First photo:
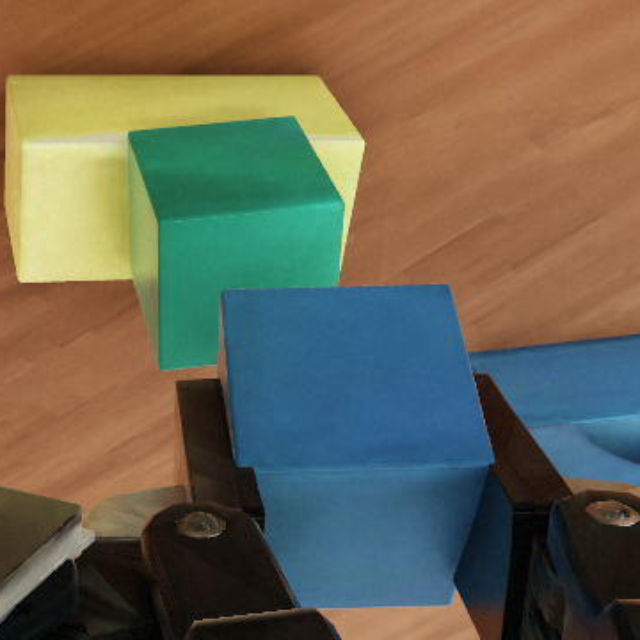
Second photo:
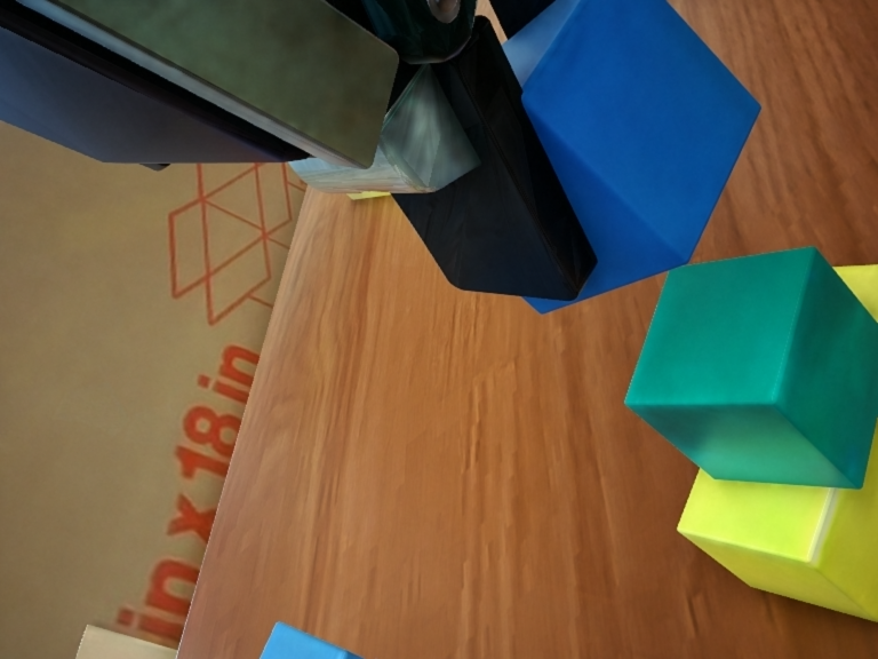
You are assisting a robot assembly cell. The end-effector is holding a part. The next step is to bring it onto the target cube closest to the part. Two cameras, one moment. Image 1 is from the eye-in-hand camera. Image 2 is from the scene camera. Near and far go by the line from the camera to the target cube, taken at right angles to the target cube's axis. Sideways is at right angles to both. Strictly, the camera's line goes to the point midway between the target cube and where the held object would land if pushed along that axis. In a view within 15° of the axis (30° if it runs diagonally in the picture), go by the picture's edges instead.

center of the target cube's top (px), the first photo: [250, 290]
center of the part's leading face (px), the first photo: [324, 363]
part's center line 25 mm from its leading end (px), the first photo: [349, 518]
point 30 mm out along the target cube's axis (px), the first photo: [301, 410]
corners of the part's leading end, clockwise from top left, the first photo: [220, 287], [451, 280], [416, 430], [212, 436]
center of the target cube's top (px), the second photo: [714, 326]
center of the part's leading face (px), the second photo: [647, 217]
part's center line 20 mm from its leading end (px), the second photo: [547, 119]
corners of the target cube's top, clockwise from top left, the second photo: [667, 265], [816, 242], [774, 404], [620, 404]
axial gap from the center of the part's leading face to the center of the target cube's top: 31 mm
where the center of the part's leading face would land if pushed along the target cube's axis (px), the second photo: [760, 335]
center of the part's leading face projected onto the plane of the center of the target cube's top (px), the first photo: [266, 240]

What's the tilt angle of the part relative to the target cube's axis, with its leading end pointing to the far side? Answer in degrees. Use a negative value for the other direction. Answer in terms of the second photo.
-14

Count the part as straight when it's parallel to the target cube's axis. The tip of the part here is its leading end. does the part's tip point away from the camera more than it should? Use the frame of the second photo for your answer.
no

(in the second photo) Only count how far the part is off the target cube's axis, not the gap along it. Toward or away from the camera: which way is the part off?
Toward the camera

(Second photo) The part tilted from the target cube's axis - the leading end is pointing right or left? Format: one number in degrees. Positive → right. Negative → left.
1
